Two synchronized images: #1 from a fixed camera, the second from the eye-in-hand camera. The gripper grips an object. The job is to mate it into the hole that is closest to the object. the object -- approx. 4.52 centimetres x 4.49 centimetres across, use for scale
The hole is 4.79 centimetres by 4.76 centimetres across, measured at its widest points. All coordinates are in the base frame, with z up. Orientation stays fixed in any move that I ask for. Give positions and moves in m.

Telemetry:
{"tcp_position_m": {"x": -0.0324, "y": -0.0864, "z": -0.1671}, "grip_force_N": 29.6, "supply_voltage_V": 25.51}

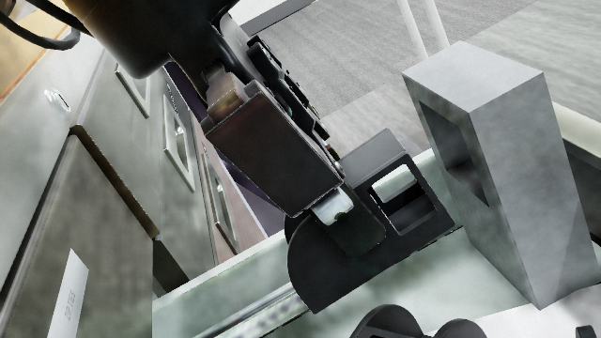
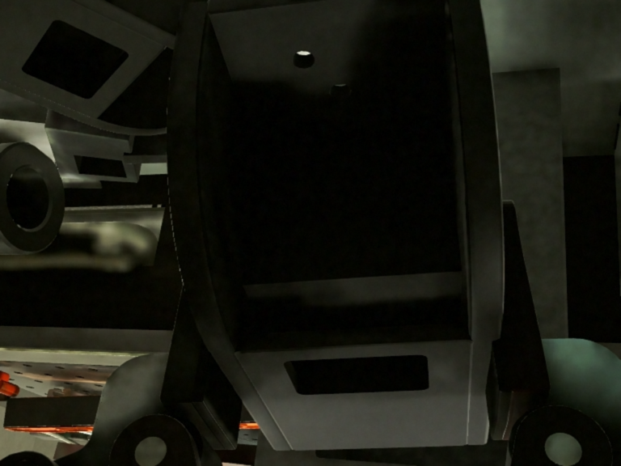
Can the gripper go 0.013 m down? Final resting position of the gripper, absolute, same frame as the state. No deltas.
{"x": -0.0324, "y": -0.0864, "z": -0.1801}
